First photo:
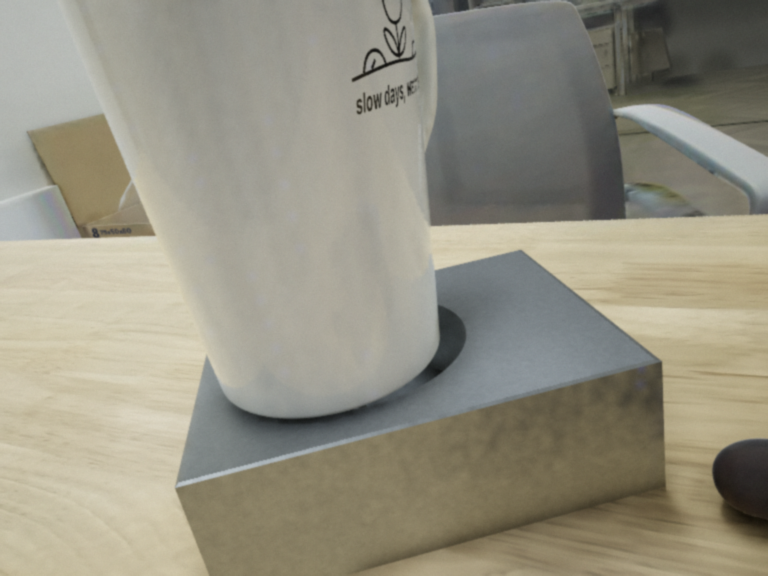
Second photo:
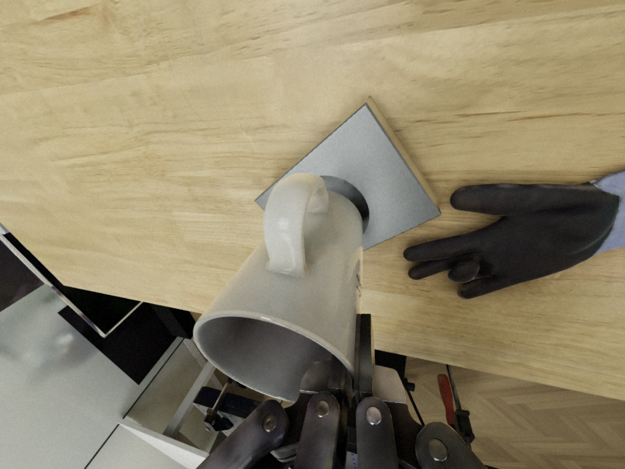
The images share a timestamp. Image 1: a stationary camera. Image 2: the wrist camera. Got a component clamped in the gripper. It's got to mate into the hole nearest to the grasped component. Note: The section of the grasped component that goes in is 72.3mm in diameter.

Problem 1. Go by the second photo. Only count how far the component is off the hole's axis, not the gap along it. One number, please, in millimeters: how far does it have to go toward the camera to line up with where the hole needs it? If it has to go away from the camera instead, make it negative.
+9 mm
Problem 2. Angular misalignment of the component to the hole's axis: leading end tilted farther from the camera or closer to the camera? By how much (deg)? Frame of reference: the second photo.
1° closer
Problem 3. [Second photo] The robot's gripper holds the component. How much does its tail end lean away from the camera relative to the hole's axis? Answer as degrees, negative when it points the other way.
+1
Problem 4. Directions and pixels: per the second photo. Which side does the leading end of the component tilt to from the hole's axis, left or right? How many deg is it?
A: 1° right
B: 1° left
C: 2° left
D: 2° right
C
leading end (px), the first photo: (331, 355)
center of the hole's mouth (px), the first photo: (352, 347)
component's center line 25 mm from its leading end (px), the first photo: (313, 283)
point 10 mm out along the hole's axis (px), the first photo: (346, 319)
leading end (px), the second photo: (324, 223)
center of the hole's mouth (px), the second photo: (327, 215)
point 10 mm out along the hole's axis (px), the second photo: (324, 220)
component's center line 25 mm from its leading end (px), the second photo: (318, 240)
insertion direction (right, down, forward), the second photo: [0.27, -0.57, 0.78]
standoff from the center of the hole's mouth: 1 mm
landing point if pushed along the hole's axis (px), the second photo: (324, 222)
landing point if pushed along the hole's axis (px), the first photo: (332, 359)
